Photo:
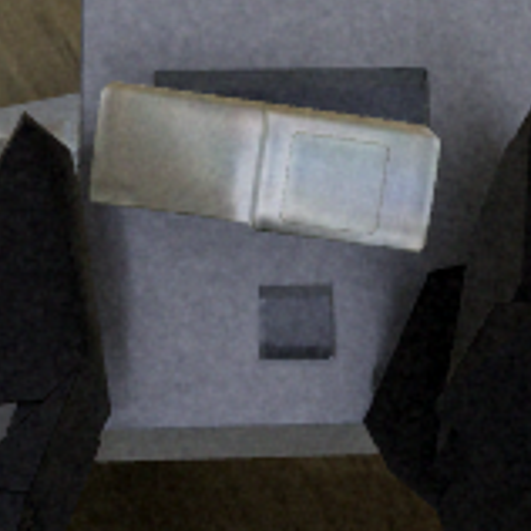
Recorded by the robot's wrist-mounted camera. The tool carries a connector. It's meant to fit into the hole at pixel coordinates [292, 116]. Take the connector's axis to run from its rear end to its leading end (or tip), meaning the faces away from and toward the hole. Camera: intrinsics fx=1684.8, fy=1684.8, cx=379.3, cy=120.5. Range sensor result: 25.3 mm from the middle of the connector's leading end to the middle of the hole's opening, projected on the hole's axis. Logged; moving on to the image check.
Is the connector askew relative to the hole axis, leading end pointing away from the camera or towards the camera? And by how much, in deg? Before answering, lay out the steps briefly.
Leading end at (262, 158)
10 mm back along its center line: (263, 174)
If it were straight, that would be at (262, 120)
The difference has a component of 50.8 px towards the camera
At about 12.93 px/mm, that's 50.8 / 12.93 = 3.9 mm
Its rear end leans asin(3.9 / 10) = 23° that way, so its leading end points away from the camera
Answer: 23 degrees away

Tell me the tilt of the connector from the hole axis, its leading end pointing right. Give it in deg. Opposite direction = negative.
-2

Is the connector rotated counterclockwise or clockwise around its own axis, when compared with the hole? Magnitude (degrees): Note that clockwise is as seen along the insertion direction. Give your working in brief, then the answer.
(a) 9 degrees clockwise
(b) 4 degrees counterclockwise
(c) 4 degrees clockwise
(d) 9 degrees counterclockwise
Across its leading end, its midline runs from (100, 135) to (420, 180)
Matched to the hole, that would run from (99, 160) to (422, 155)
So it's rolled about 9° clockwise
Answer: a

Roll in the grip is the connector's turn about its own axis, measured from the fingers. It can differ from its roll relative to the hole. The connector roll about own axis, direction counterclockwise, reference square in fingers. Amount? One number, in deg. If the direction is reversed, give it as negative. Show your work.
Across its leading end, its midline runs from (100, 135) to (420, 180)
Square in the fingers, that would run from (99, 158) to (422, 157)
So it's rolled about 8° clockwise
Answer: -8

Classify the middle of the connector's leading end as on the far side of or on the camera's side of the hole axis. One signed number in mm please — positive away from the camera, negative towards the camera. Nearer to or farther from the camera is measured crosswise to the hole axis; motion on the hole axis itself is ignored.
-11.7

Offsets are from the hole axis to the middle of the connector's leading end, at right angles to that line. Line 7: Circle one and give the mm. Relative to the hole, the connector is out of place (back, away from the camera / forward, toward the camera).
Forward, toward the camera, 11.7 mm

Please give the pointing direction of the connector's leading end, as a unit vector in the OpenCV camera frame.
[-0.08, -0.10, 0.99]

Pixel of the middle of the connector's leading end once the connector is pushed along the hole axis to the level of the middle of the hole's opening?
(260, 234)

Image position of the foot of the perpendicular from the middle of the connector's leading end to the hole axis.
(299, 22)
